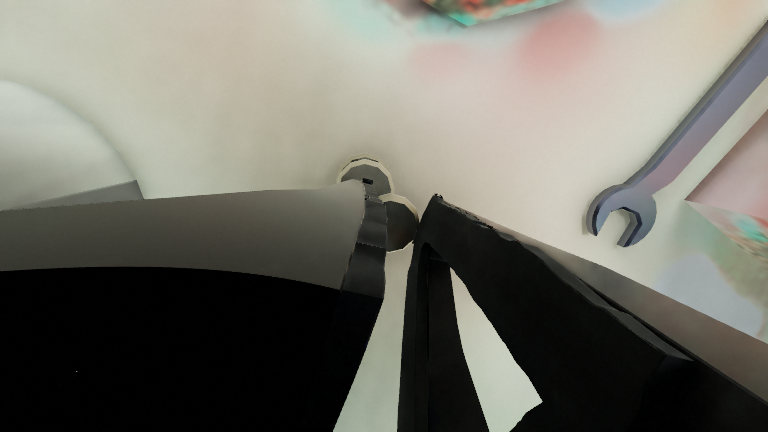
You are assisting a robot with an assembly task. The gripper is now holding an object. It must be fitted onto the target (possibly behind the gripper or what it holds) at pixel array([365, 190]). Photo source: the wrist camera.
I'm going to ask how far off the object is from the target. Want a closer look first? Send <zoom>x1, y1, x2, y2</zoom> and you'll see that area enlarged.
<zoom>290, 110, 500, 320</zoom>
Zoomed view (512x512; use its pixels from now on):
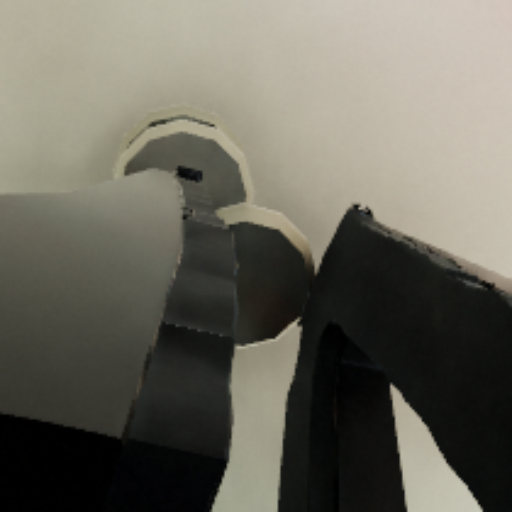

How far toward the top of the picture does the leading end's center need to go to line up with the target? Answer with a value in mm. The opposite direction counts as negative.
8.2
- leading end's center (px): (241, 270)
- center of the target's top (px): (182, 195)
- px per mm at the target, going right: 8.9

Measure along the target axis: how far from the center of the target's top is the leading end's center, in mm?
Unclear from nearly end-on: about 0 to 7 mm. A look from the side would settle it.
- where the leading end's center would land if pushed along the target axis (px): (240, 265)
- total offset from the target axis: 10.4 mm
